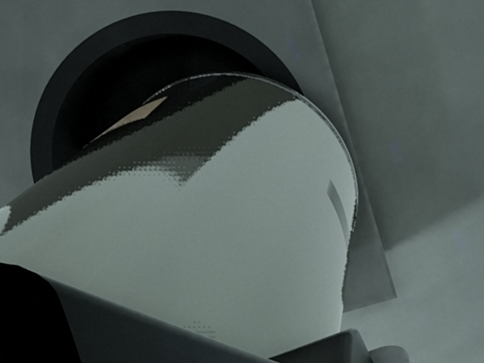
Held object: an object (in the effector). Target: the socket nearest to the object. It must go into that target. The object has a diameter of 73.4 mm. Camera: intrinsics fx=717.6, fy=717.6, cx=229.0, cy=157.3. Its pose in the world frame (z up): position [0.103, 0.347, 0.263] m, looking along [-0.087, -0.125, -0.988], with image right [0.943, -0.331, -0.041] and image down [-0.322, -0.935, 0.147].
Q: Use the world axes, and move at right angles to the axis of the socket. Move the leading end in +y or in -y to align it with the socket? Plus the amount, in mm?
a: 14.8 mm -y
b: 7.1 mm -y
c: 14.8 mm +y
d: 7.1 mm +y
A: c
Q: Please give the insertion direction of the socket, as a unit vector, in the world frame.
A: [0.00, 0.00, -1.00]
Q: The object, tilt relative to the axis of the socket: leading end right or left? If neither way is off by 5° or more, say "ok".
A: Right
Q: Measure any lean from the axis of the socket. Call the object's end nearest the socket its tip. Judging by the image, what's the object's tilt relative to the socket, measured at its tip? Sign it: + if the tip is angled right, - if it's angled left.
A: 10°
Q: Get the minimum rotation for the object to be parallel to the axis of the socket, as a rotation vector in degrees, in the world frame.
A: [-6, 13, 0]
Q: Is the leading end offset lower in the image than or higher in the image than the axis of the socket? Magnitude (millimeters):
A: Lower, 9.2 mm
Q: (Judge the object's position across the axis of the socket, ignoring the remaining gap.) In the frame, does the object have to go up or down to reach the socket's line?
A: It has to go up in the frame.
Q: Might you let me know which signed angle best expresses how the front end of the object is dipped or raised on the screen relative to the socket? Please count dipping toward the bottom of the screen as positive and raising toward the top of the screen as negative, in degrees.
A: -10°
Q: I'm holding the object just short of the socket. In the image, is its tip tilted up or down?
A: Up
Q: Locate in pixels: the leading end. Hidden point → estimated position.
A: (230, 194)
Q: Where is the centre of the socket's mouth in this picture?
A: (172, 157)
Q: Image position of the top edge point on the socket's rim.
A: (171, 33)
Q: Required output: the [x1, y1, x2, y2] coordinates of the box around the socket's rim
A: [51, 33, 295, 275]
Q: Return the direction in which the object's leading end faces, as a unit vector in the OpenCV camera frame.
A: [0.21, -0.31, 0.93]
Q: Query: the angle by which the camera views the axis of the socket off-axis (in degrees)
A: 11°
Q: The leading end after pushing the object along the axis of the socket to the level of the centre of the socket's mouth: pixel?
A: (232, 187)
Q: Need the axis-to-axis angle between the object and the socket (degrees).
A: 14°
